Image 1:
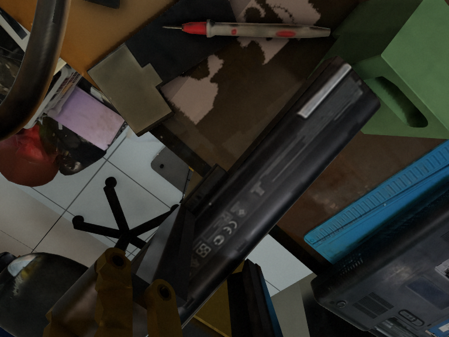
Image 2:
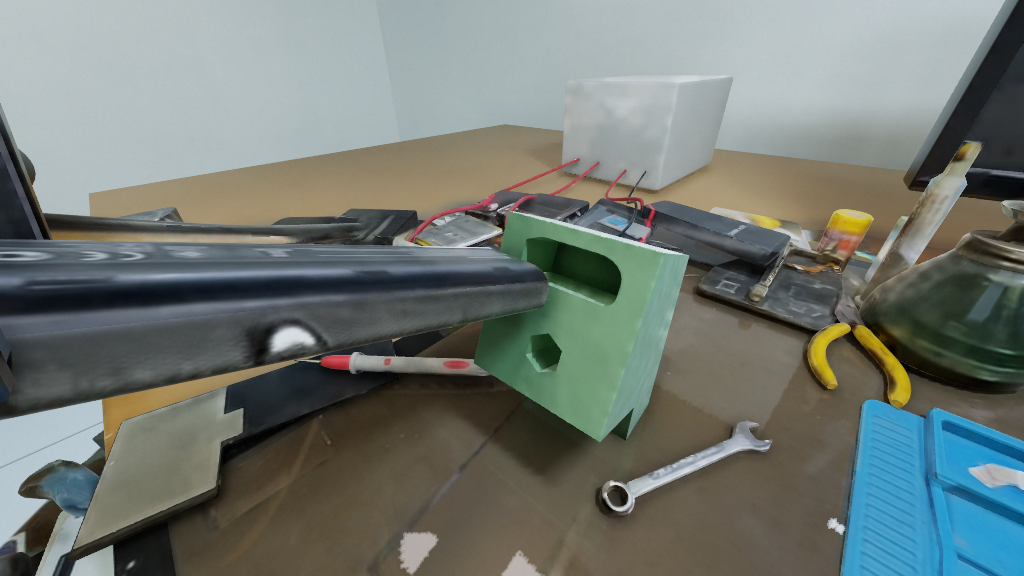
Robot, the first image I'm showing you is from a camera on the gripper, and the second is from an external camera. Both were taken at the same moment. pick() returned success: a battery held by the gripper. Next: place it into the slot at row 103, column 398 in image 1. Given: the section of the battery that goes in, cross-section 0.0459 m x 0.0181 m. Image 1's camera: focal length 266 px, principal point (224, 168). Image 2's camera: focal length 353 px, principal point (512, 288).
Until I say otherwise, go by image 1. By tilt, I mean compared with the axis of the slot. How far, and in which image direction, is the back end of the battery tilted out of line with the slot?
4° to the left

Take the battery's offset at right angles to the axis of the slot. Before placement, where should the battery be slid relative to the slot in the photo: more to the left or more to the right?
It should be slid more to the right.

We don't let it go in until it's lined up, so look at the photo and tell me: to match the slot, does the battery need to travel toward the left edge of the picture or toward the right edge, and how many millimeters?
Toward the right edge, 27.6 mm

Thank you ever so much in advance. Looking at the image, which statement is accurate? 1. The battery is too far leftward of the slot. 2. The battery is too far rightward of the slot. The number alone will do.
1
